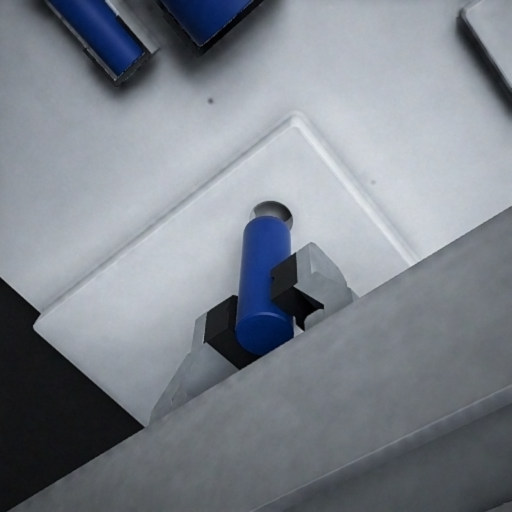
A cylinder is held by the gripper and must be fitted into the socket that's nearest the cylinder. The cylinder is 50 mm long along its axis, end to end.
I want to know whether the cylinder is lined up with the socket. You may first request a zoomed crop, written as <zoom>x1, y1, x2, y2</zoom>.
<zoom>150, 140, 440, 430</zoom>
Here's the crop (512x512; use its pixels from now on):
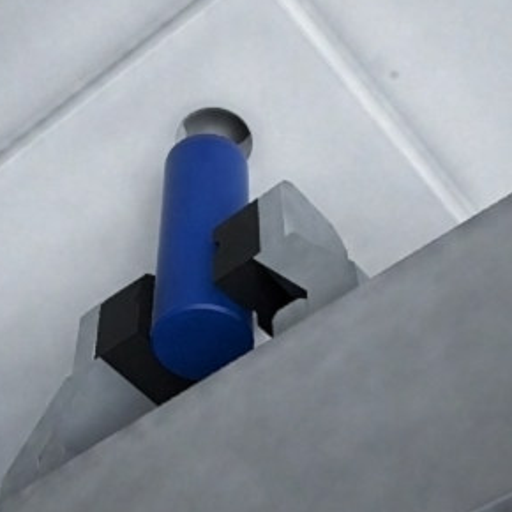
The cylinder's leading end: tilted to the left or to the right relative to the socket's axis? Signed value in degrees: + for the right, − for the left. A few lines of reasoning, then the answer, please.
Leading end at [206, 167]
30 mm back along its center line: [204, 265]
If it were straight, that would be at [192, 247]
The difference has a component of 14.8 px to the right
At about 5.87 px/mm, that's 14.8 / 5.87 = 2.5 mm
Its back end leans asin(2.5 / 30) = 5° that way, so its leading end points to the left
=> -5
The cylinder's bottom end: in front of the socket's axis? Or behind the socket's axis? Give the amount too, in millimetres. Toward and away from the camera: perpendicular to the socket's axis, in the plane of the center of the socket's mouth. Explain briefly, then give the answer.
Leading end at [206, 167], socket at [213, 143]
Gap along the axis ≈ 27.4 mm
Pushed straight in, it lands at [216, 110]
Its miss has a component of 32.9 px toward the viewer
Scale that way ≈ 4.18 px/mm
Offset = 32.9 / 4.18 = 7.9 mm
=> 7.9 mm in front
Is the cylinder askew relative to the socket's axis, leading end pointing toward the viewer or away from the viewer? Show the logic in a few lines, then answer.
Leading end at [206, 167]
30 mm back along its center line: [204, 265]
If it were straight, that would be at [192, 247]
The difference has a component of 16.2 px away from the viewer
At about 4.98 px/mm, that's 16.2 / 4.98 = 3.3 mm
Its back end leans asin(3.3 / 30) = 6° that way, so its leading end points toward the viewer
=> toward
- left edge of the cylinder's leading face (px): [164, 162]
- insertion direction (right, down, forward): [0.10, -0.48, 0.87]
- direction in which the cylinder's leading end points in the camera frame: [0.03, -0.59, 0.81]
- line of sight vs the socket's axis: 26 deg
